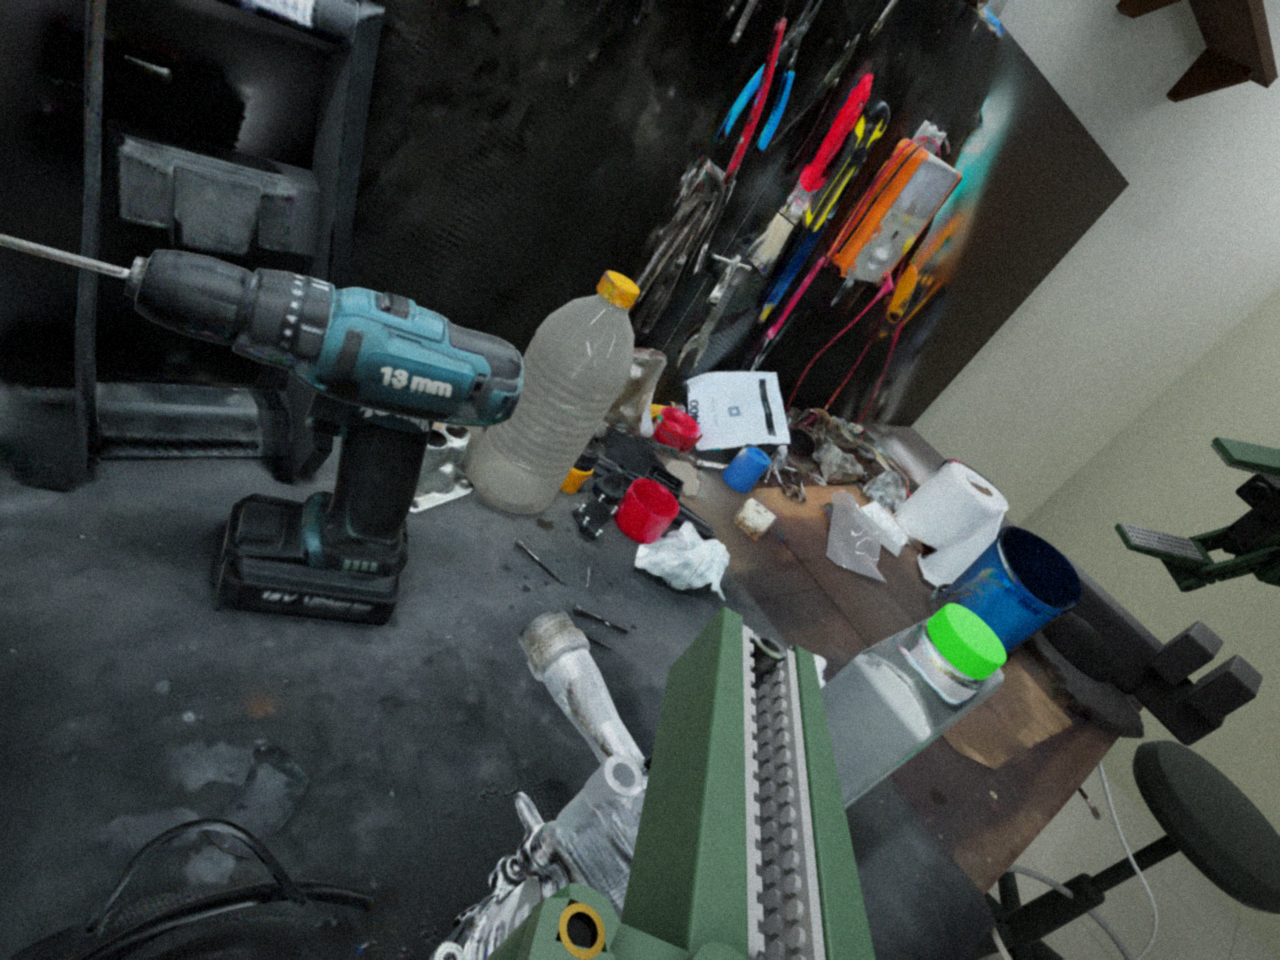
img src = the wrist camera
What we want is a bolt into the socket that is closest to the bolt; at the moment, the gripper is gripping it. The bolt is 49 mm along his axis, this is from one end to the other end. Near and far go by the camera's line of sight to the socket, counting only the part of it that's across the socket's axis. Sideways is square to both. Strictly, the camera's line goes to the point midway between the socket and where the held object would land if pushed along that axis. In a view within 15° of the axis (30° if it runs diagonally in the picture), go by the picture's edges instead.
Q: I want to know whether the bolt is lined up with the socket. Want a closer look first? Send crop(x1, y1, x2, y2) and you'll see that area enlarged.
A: crop(570, 740, 690, 860)
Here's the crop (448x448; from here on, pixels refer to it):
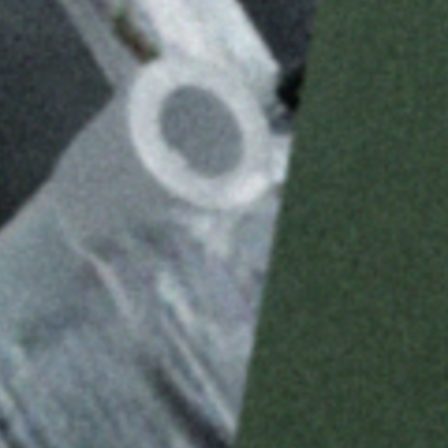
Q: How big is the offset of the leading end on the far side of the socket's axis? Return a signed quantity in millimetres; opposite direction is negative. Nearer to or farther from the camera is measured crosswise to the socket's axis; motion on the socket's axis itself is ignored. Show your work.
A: Leading end at x=307, y=109, socket at x=202, y=129
Gap along the axis ≈ 12.3 mm
Pushed straight in, it lands at x=216, y=203
Its miss has a component of 39.2 px nearer to the camera
Scale that way ≈ 11.32 px/mm
Offset = 39.2 / 11.32 = 3.5 mm
So: -3.5
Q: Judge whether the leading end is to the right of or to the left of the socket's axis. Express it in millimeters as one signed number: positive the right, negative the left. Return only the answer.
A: 4.1
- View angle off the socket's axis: 43°
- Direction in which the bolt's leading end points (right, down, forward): [-0.50, 0.72, 0.47]
